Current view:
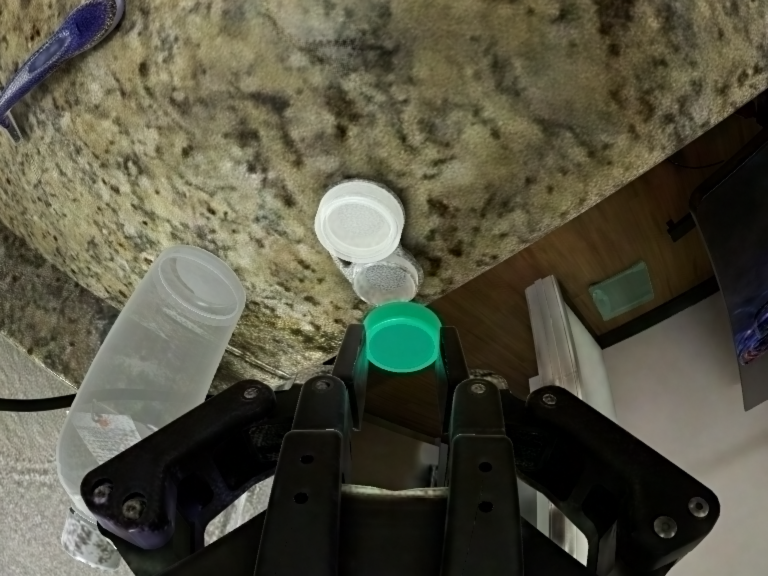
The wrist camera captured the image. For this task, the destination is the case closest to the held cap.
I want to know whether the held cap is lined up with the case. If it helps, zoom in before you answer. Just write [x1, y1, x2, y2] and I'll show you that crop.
[320, 230, 490, 400]
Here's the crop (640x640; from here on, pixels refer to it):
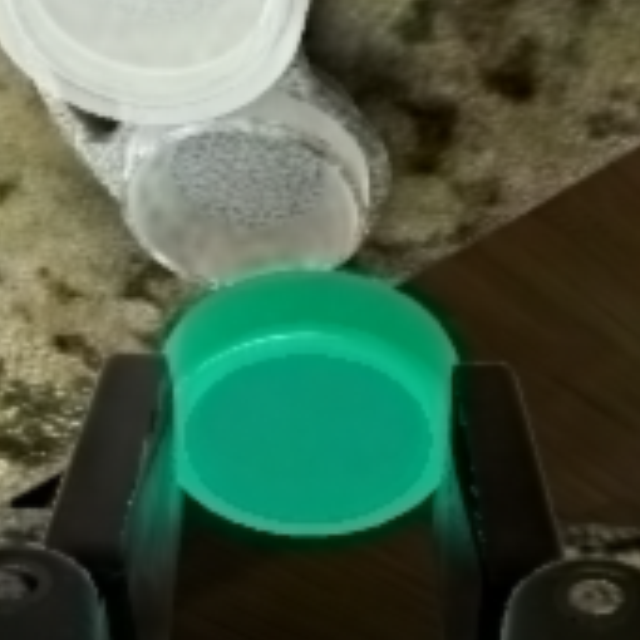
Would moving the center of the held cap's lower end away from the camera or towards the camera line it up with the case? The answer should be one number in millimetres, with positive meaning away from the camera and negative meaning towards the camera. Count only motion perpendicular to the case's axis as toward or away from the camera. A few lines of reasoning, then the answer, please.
Leading end at (309, 384), case at (241, 214)
Gap along the axis ≈ 18.4 mm
Pushed straight on, it lands at (322, 248)
Its miss has a component of 24.4 px away from the camera
Scale that way ≈ 5.86 px/mm
Offset = 24.4 / 5.86 = 4.2 mm
So: -4.2
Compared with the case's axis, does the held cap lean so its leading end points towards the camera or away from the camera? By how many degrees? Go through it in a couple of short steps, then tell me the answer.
Leading end at (309, 384)
10 mm back along its center line: (307, 455)
If it were straight, that would be at (300, 467)
The difference has a component of 11.0 px towards the camera
At about 5.13 px/mm, that's 11.0 / 5.13 = 2.1 mm
Its rear end leans asin(2.1 / 10) = 12° that way, so its leading end points away from the camera
So: away, 12°
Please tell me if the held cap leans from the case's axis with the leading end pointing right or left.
left
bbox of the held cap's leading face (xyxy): [160, 267, 459, 484]
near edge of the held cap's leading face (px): (326, 267)
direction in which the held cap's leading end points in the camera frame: [0.06, -0.59, 0.80]
